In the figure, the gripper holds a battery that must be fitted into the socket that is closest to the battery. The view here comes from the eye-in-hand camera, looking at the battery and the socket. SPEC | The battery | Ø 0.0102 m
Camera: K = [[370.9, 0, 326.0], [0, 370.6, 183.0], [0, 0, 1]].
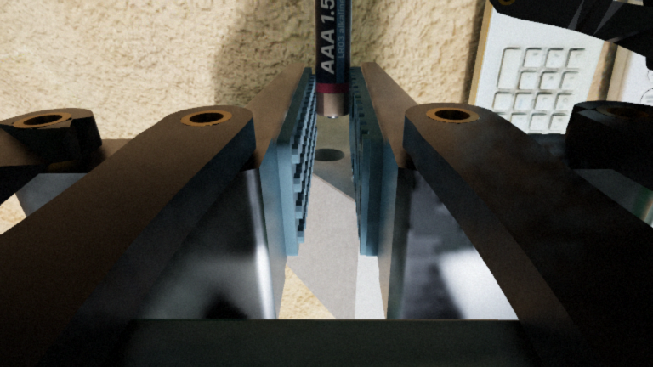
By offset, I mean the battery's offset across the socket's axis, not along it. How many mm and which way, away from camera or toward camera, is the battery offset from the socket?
7.4 mm toward the camera.

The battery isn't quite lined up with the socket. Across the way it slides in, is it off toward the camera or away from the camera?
toward

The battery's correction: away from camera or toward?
Away from the camera.

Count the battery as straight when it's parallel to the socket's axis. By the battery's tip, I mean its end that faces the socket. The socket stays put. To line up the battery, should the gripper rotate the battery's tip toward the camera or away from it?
Rotate the tip 4° away from the camera.

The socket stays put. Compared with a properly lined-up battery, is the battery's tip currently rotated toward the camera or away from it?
The tip is rotated 4° toward the camera.

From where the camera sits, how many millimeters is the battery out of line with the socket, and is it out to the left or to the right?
1.8 mm, to the right

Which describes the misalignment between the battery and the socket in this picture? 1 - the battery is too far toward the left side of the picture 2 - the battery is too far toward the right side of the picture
2

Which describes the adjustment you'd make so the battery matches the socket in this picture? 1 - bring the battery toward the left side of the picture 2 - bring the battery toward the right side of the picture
1
